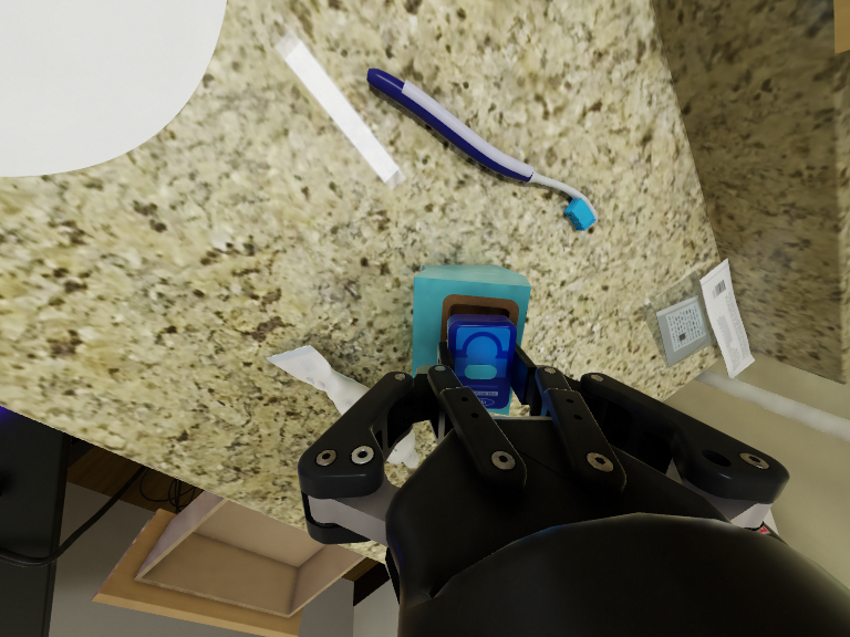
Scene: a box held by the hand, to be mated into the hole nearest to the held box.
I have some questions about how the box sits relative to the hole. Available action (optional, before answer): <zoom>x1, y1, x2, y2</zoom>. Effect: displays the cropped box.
<zoom>390, 250, 550, 410</zoom>
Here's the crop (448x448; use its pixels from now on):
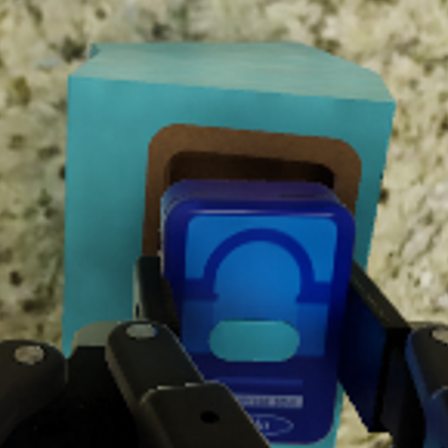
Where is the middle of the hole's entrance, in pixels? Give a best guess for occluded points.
x=239, y=269
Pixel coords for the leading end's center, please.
x=240, y=294
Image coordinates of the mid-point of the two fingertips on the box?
x=239, y=291
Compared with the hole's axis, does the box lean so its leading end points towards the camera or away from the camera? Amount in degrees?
Away, 3.5°
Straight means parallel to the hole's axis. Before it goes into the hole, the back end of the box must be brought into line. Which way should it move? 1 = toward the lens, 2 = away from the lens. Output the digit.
2
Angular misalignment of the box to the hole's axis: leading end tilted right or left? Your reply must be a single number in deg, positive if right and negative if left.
-11.1
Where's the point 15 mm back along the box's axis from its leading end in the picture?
x=250, y=324
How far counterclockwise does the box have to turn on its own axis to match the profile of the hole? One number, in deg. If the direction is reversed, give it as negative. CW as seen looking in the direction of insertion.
-1.8
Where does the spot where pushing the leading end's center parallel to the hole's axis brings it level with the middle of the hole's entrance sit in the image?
x=242, y=280
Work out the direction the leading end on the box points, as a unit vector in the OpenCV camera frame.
[0.04, -0.29, 0.96]
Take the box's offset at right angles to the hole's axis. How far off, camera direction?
2.8 mm too far from the camera.
